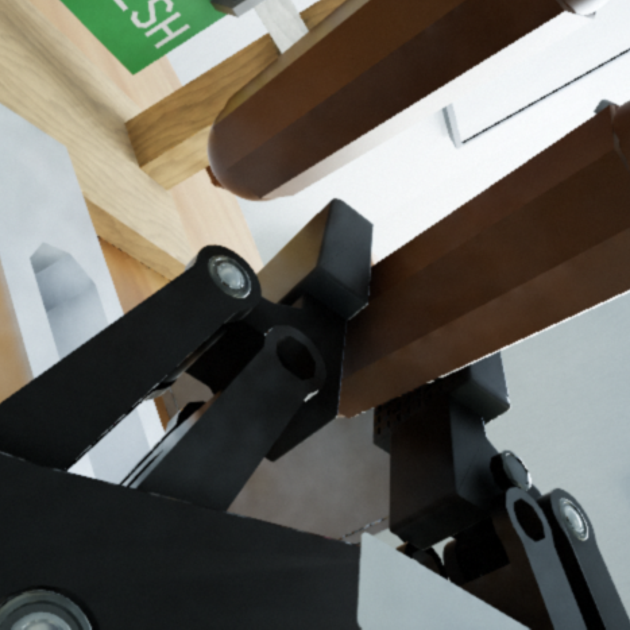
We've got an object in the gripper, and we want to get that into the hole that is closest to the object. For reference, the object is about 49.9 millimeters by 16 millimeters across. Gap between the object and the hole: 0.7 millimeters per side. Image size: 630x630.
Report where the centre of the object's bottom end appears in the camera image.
x=267, y=271
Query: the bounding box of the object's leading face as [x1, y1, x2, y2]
[208, 148, 327, 404]
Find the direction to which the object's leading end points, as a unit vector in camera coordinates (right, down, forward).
[-0.60, 0.35, 0.72]
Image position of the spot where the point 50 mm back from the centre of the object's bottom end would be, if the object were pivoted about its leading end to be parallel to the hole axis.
x=569, y=104
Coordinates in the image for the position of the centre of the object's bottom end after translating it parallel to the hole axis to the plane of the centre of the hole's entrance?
x=105, y=361
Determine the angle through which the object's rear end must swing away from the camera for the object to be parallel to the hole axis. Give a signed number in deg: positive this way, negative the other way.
35
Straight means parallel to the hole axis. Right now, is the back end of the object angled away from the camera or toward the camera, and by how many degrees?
Toward the camera, 35 degrees
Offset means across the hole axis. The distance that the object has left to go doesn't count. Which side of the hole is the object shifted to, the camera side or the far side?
The far side, 5.2 mm.
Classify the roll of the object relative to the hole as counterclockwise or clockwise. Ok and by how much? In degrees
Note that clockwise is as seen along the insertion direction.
counterclockwise, 8 degrees
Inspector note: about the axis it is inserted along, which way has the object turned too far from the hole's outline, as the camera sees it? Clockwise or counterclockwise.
counterclockwise
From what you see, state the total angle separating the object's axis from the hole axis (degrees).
35 degrees
